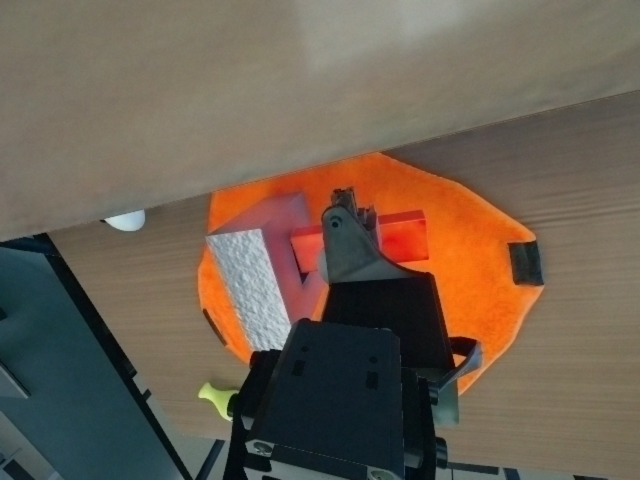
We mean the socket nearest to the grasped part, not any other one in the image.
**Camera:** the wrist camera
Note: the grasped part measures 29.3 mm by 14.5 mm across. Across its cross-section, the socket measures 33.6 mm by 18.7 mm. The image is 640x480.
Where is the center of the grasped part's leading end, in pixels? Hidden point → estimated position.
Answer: [297, 250]

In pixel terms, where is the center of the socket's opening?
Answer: [300, 258]

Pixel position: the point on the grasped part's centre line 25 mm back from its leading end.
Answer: [331, 246]

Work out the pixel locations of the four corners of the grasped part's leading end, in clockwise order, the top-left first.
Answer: [294, 227], [305, 262], [300, 273], [288, 237]

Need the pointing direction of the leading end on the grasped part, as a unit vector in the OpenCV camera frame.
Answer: [-0.95, 0.13, 0.27]

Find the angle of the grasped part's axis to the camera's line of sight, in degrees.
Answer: 69

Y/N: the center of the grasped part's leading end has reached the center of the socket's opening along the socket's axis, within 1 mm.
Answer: Yes

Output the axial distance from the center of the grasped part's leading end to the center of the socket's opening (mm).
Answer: 0.7

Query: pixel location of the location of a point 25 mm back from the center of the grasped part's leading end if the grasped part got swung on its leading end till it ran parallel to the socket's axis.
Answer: [331, 247]

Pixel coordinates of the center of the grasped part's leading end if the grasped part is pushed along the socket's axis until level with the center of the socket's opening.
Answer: [296, 250]

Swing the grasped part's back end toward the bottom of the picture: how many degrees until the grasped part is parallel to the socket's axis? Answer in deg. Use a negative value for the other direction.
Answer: 1

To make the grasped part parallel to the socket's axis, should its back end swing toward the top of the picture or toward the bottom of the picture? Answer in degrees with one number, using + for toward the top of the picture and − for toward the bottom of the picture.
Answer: -1

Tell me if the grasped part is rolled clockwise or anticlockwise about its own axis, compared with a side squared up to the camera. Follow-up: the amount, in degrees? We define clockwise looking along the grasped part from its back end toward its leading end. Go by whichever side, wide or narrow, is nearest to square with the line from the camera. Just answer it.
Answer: 28° anticlockwise

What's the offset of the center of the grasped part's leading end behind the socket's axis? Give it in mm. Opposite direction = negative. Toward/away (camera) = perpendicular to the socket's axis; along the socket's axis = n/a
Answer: -5.7

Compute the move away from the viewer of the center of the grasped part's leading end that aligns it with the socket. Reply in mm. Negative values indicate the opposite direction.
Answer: 5.7

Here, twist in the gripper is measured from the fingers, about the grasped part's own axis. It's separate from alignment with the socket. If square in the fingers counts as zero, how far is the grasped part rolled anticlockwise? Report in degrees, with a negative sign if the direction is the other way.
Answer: 0

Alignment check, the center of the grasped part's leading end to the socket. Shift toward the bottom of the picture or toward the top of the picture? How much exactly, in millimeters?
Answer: 5.8 mm down
